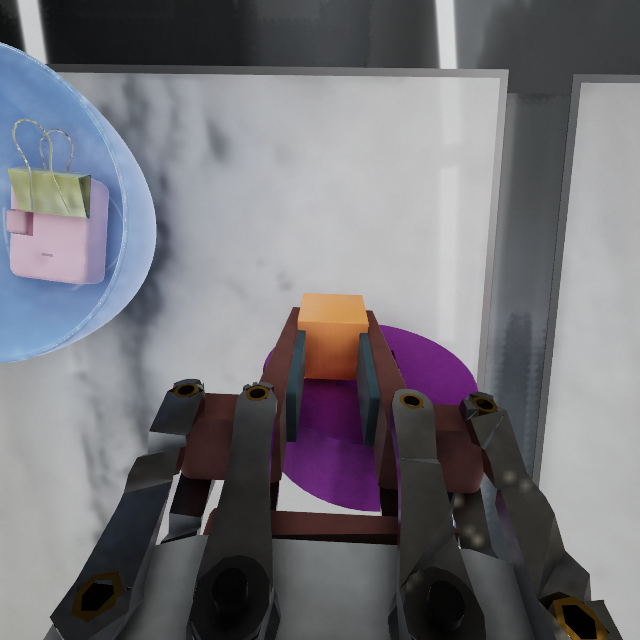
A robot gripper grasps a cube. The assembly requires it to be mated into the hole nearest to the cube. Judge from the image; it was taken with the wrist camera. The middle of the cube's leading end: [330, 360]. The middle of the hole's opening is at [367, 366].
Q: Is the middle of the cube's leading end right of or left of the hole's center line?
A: left
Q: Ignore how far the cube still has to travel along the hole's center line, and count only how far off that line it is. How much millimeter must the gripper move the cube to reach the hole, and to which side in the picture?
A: 17 mm to the right
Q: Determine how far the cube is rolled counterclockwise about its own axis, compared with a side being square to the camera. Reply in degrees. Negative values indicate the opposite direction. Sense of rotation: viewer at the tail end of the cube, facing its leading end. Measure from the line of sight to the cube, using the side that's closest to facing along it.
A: 1
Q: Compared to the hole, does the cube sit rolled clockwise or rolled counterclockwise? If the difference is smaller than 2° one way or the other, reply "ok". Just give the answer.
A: ok
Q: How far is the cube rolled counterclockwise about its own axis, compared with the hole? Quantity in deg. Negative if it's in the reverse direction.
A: -1
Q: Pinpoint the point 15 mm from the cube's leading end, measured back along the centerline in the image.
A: [331, 331]
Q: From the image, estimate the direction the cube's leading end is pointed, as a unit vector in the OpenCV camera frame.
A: [-0.03, 0.90, 0.44]
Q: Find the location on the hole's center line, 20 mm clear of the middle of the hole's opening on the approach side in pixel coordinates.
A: [371, 327]
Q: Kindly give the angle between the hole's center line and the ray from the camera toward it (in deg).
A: 57
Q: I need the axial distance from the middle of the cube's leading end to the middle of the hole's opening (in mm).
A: 2
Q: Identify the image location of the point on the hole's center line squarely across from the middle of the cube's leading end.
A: [367, 362]
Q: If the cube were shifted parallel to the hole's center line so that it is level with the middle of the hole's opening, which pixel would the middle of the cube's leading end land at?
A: [330, 364]
